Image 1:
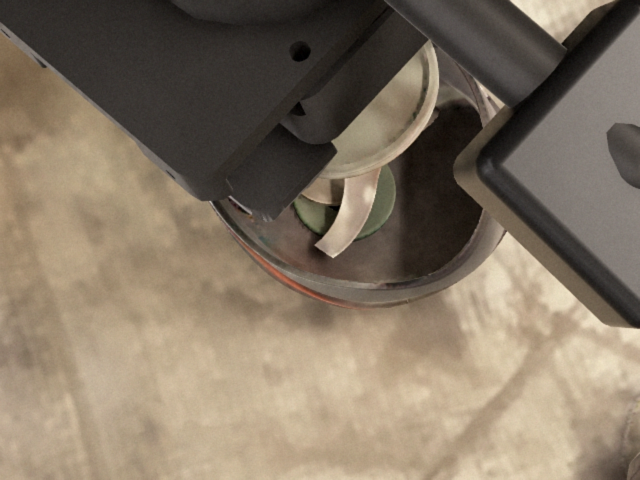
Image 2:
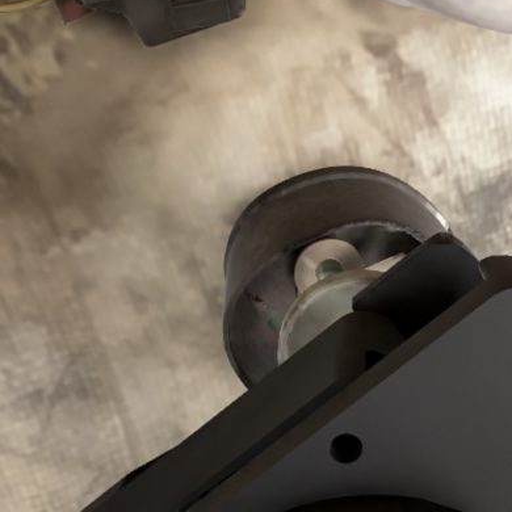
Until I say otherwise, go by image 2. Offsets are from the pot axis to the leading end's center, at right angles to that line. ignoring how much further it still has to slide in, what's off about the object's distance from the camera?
it's too close

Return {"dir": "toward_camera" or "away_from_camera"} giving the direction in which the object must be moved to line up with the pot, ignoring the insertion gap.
{"dir": "away_from_camera"}

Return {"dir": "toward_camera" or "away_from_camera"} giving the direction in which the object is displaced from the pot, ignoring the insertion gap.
{"dir": "toward_camera"}

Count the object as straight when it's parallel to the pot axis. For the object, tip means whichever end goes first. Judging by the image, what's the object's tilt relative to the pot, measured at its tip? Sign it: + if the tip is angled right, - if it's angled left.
9°
